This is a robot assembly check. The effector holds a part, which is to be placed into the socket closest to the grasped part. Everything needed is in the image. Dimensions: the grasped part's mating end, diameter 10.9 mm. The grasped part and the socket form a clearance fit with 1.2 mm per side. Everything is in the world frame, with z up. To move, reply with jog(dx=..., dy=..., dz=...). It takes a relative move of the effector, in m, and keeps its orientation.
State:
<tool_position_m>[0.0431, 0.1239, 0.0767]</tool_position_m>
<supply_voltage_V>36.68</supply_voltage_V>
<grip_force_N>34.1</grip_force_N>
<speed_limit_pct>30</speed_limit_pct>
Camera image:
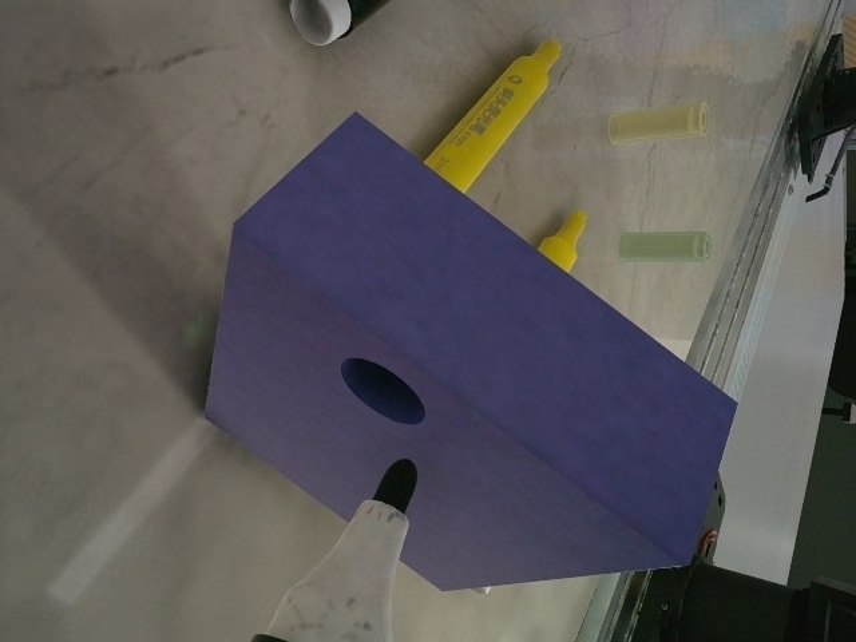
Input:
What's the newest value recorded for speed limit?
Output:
30%
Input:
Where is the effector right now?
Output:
[0.0431, 0.1239, 0.0767]
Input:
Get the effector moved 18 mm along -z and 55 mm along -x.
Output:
jog(dx=-0.0550, dy=0.0000, dz=-0.0180)
